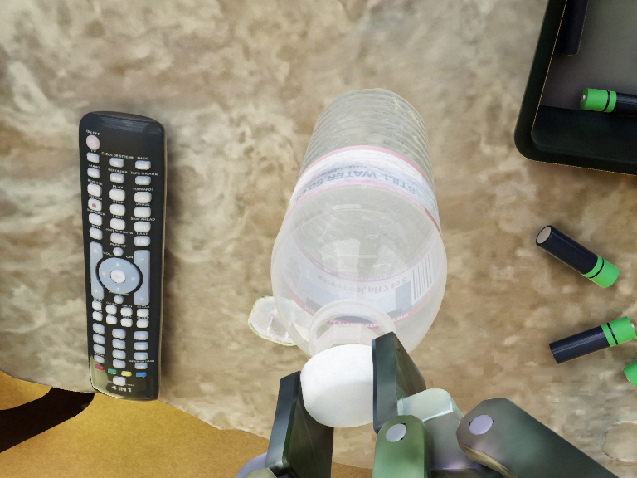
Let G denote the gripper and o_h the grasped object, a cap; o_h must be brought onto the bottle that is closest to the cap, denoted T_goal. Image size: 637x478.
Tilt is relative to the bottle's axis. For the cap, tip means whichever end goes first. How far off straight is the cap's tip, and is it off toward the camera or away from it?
13.3°, toward the camera
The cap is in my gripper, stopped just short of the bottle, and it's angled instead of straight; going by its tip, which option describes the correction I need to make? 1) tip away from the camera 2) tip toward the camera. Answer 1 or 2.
1
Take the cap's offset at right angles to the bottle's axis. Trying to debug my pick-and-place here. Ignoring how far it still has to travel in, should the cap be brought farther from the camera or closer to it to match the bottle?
Farther
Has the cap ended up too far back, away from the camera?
No
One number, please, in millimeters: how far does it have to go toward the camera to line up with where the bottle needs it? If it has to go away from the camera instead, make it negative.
-2.1 mm
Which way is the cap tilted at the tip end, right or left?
Left
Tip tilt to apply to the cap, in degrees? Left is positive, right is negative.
-12.6°
